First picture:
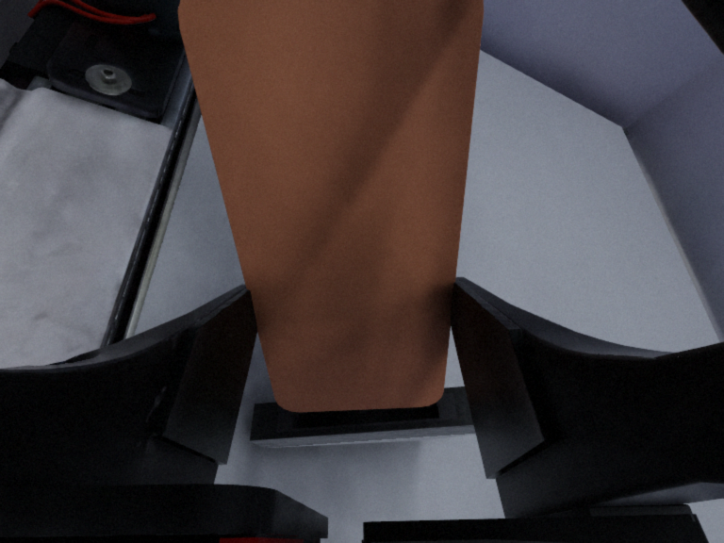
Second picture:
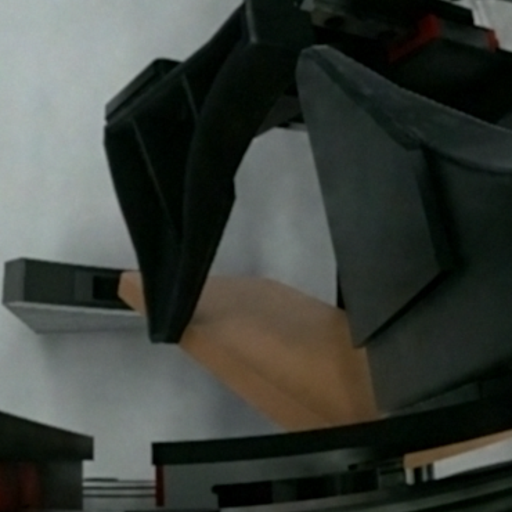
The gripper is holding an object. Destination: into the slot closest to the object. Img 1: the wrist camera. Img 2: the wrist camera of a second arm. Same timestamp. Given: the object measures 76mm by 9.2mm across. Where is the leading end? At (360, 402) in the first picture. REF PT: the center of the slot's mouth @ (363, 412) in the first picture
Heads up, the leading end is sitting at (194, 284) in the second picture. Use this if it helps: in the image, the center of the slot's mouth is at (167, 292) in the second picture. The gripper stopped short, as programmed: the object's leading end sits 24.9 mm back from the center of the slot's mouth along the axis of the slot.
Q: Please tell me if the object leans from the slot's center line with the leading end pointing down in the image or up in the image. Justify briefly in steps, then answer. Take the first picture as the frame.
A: Leading end at (360, 402)
50 mm back along its center line: (354, 320)
If it were straight, that would be at (336, 364)
The difference has a component of 47.7 px up in the image
At about 2.43 px/mm, that's 47.7 / 2.43 = 19.6 mm
Its rear end leans asin(19.6 / 50) = 23° that way, so its leading end points down in the image
=> Down
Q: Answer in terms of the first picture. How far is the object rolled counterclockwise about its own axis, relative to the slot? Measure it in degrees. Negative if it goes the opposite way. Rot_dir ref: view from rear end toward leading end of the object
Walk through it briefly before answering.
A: Across its leading end, its midline runs from (290, 405) to (429, 399)
Matched to the slot, that would run from (291, 403) to (429, 400)
So it's rolled about 1° counterclockwise
=> 1
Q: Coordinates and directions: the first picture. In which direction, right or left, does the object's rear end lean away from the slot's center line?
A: Right
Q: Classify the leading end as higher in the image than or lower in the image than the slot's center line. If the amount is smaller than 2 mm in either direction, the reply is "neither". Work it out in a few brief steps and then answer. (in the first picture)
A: Leading end at (360, 402), slot at (363, 412)
Gap along the axis ≈ 24.9 mm
Pushed straight in, it lands at (368, 415)
Its miss has a component of 2.6 px down in the image
Scale that way ≈ 1.97 px/mm
Offset = 2.6 / 1.97 = 1.3 mm
=> neither
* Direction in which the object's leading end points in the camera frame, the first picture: [0.05, 0.84, 0.53]
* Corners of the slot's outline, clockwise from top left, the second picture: (93, 275), (233, 285), (233, 306), (92, 299)
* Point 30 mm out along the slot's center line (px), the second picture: (206, 286)
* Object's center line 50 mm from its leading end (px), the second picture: (253, 319)
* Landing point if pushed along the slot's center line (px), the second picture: (163, 289)
